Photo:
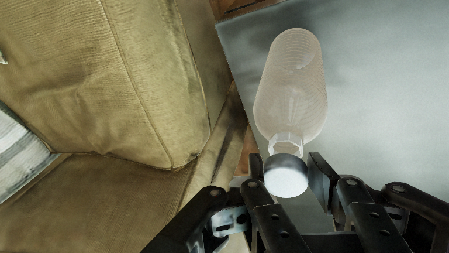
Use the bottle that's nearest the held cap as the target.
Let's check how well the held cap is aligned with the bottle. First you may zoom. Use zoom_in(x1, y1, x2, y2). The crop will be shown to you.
zoom_in(230, 120, 330, 220)
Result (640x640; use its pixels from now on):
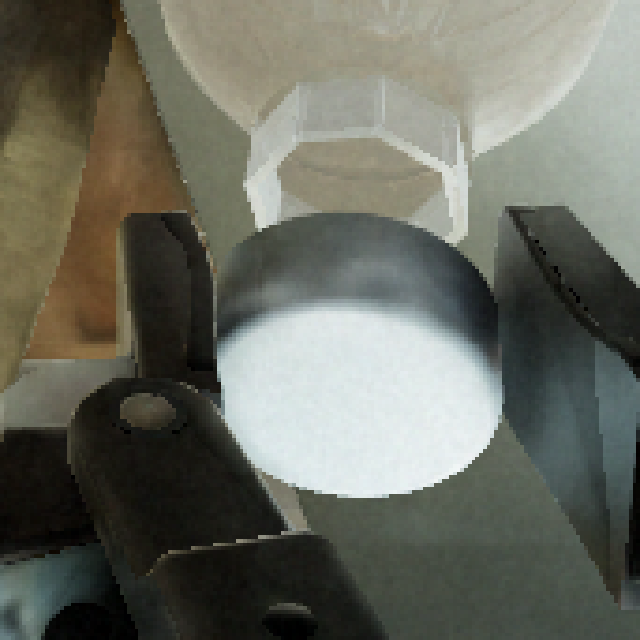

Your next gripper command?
Shift the held cap 2.8 mm closer to the camera. Then slide it straight on.
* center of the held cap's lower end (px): (349, 314)
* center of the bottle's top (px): (354, 208)
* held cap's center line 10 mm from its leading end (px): (345, 385)
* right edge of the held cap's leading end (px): (497, 328)
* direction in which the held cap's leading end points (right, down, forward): [0.22, -0.59, 0.78]
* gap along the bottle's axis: 13.4 mm
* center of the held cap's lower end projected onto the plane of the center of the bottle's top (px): (355, 227)
